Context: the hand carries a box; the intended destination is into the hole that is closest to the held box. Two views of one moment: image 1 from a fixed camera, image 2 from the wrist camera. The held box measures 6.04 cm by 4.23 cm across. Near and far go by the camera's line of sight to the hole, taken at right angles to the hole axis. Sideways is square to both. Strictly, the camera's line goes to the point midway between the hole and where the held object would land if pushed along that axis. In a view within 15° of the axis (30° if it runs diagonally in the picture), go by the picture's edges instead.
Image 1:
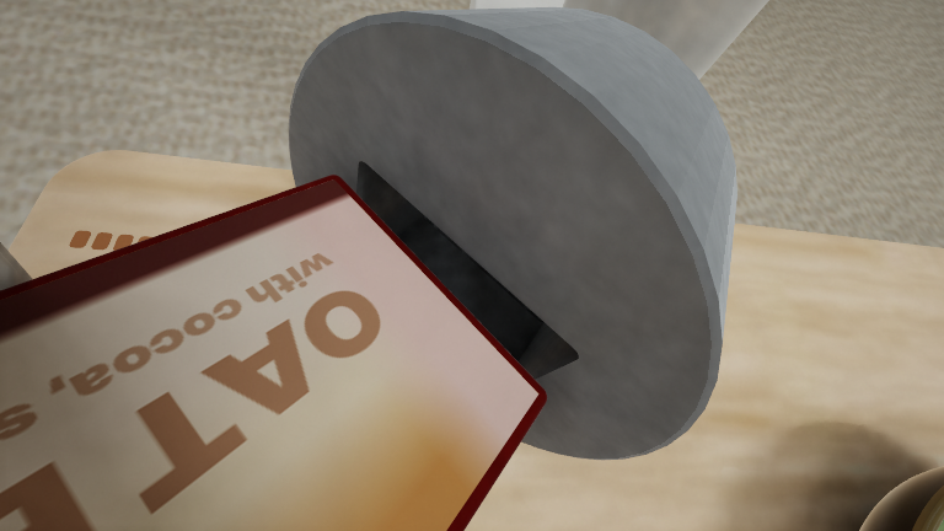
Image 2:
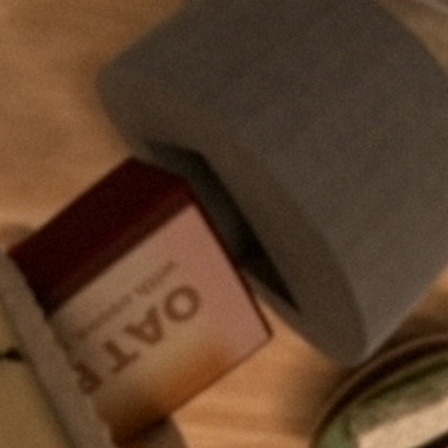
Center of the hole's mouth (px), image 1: [436, 299]
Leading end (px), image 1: [415, 315]
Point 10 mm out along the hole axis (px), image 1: [410, 323]
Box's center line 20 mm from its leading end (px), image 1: [342, 373]
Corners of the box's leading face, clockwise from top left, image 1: [337, 168], [554, 394], [472, 421], [338, 271]
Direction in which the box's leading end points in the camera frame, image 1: [0.63, -0.49, 0.60]
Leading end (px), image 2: [206, 241]
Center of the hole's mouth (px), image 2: [223, 222]
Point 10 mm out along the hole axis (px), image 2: [200, 243]
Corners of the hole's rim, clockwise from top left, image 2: [139, 137], [201, 151], [303, 317], [234, 264]
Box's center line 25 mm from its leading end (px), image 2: [141, 291]
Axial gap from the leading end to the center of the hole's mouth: 8.5 mm
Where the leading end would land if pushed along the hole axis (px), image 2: [226, 223]
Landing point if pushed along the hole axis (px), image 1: [437, 294]
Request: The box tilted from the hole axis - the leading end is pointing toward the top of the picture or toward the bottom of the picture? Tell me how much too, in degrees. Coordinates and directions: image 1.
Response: 4° down
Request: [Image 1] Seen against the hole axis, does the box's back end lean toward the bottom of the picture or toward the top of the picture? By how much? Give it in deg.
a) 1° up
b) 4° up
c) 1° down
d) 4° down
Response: b
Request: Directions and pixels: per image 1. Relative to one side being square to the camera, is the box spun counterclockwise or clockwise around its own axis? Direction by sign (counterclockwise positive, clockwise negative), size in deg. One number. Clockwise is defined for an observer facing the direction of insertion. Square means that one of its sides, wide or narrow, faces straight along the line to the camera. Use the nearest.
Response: +11
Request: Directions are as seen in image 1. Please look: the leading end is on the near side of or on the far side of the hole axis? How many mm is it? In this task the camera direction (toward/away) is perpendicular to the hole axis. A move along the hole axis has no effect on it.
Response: 2.0 mm to the near side
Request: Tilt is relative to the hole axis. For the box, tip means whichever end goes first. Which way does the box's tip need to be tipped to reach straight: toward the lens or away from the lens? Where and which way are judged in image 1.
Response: Away from the lens, by 2°.
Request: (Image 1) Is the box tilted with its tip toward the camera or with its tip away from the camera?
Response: It's tilted 2° with its tip toward the camera.
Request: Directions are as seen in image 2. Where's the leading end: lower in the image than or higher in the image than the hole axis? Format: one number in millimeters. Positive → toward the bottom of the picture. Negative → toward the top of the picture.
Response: +0.8
